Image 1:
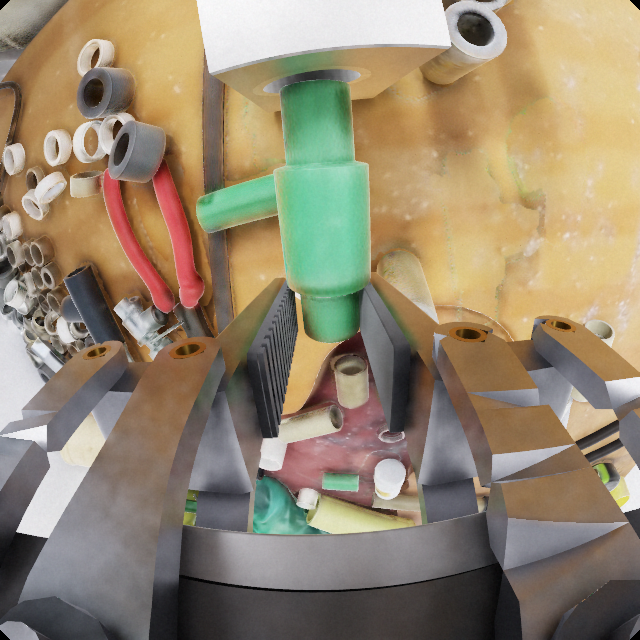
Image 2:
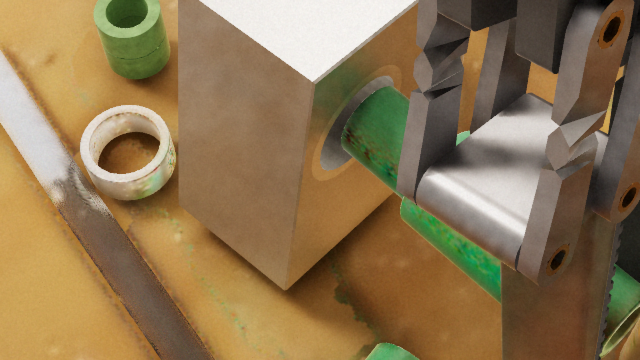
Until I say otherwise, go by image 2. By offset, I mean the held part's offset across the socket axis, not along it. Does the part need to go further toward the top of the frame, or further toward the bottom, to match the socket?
Further toward the bottom
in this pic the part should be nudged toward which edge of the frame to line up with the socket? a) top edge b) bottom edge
b
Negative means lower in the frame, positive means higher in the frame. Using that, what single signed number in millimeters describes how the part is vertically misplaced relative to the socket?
+2.8 mm
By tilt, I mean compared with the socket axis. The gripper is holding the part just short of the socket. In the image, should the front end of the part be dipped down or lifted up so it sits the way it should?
down
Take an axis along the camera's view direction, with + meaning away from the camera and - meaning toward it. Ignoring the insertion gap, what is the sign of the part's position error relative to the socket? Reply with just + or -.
-
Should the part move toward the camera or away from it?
away
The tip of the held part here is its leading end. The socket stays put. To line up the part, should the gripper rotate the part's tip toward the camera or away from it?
Rotate the tip 4° toward the camera.
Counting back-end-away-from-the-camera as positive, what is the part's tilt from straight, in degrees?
-4 degrees
